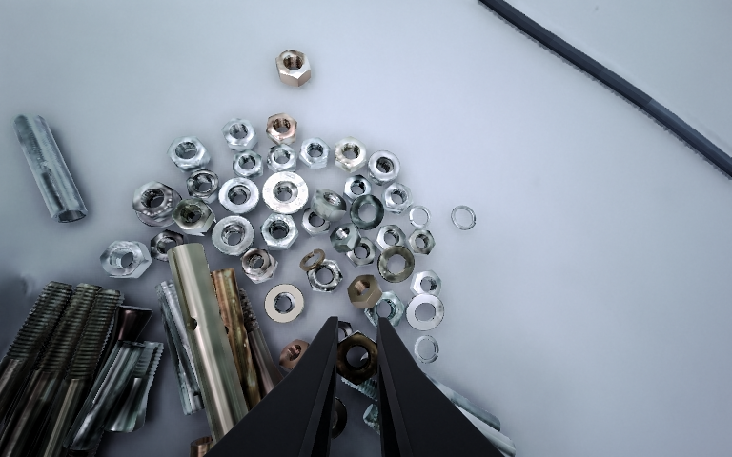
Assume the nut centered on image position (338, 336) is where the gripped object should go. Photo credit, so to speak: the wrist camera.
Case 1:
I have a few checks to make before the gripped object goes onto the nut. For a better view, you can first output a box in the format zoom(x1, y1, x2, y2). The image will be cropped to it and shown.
zoom(300, 300, 410, 410)
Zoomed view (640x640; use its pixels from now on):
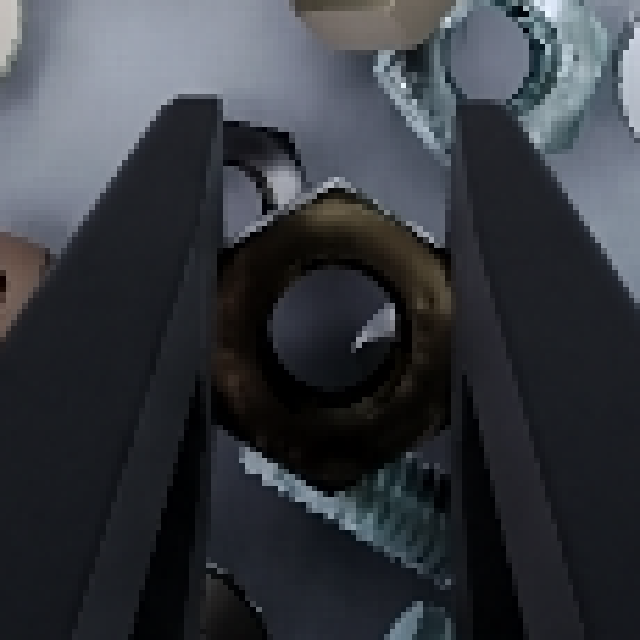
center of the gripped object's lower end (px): (332, 320)
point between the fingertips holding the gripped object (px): (336, 175)
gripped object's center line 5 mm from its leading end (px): (333, 333)
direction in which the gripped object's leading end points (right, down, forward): [-0.04, 0.26, 0.96]

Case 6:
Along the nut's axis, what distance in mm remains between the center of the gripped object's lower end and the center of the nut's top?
Can't tell exactly from nearly end-on: about 4 to 18 mm. A side view would help.
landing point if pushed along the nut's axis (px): (301, 291)
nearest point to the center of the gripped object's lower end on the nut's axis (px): (243, 233)

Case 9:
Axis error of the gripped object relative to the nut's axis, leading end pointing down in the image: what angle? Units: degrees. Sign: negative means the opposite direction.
-1

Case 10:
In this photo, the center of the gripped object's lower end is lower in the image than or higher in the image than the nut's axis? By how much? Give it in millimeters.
lower, 5.2 mm

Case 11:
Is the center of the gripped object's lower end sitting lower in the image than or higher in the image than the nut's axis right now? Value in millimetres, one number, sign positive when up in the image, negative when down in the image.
-5.2

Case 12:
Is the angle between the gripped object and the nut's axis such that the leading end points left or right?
right
